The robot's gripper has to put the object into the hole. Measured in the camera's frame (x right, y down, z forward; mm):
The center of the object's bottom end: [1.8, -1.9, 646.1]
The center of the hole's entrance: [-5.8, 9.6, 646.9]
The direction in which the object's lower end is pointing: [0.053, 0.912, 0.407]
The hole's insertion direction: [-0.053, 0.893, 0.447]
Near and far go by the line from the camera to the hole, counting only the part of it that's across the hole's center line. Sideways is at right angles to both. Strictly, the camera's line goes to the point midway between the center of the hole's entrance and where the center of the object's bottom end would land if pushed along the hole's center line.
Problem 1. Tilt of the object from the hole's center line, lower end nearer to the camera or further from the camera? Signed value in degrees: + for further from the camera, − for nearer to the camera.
-2
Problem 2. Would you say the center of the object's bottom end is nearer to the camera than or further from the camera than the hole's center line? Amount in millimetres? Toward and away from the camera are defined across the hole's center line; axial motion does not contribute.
Further, 4.6 mm
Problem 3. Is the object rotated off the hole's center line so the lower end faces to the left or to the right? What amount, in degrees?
Right, 6°
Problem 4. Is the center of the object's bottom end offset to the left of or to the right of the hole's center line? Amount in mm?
Right, 6.9 mm
